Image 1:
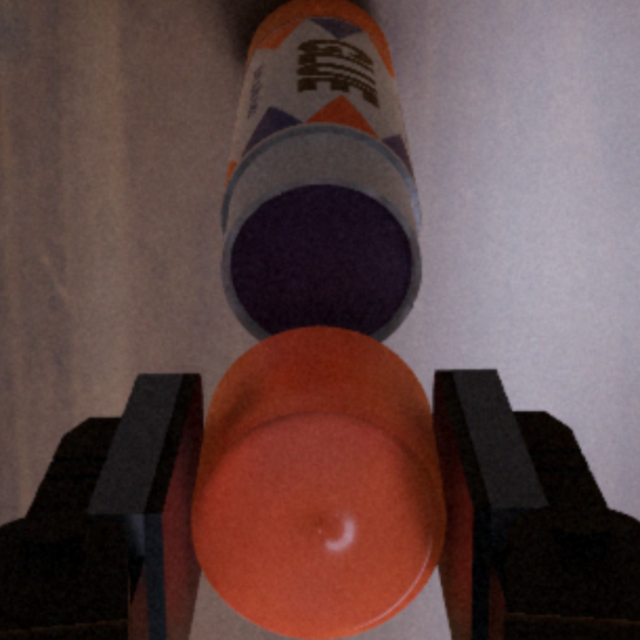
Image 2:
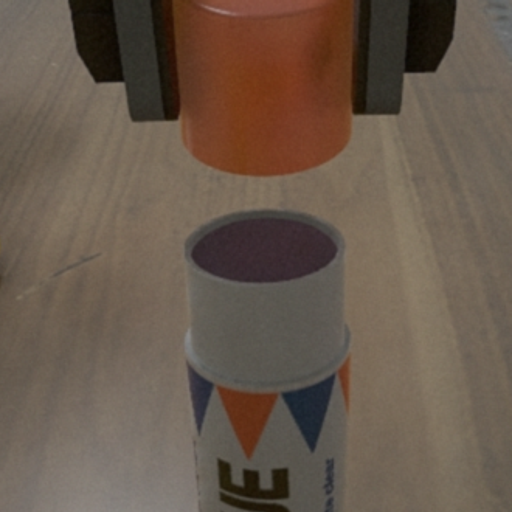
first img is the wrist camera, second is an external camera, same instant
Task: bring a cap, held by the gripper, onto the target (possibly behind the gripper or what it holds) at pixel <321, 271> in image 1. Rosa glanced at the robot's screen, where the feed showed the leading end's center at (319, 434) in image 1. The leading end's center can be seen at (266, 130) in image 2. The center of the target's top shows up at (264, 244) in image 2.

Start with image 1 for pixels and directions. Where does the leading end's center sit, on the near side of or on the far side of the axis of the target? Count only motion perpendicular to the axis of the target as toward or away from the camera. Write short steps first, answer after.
Image 1: leading end at (319, 434), target at (321, 271)
Image 2: leading end at (266, 130), target at (264, 244)
Let g be the gap along the axis, d the offset away from image 1's camera, and s the offset to the right in image 1
s ≈ -0.4 mm
In image 1 it looks 19.3 mm out along the axis: 0.41 g + 0.91 d = 19.3
In image 2 it looks 18.1 mm out along the axis: 0.88 g + 0.48 d + 0.02 s = 18.1
Solving: g = 11.9 mm, d = 15.8 mm
Answer: Far side
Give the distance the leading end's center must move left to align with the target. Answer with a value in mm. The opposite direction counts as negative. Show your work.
Leading end at (319, 434), target at (321, 271)
Gap along the axis ≈ 12.0 mm
Pushed straight on, it lands at (319, 385)
Its miss has a component of 3.3 px left
Scale that way ≈ 7.99 px/mm
Offset = 3.3 / 7.99 = 0.4 mm
Answer: -0.4
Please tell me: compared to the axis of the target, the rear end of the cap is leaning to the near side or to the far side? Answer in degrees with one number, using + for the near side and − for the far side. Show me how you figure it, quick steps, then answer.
If it were straight, the cap would be seen about 30° from end-on
It's seen about 22° from end-on
Its rear end leans 30 - 22 = 8° to the near side, so its leading end points to the far side
Answer: 8
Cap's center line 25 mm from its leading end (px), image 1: (318, 529)
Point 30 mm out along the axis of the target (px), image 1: (323, 390)
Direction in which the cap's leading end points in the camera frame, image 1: [-0.02, -0.22, 0.98]
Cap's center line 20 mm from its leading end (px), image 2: (263, 11)
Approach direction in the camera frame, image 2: [0.05, 0.85, 0.53]
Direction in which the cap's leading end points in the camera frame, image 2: [0.05, 0.76, 0.65]
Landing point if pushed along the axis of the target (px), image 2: (268, 198)
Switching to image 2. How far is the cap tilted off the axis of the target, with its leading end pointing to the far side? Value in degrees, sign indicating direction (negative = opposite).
8
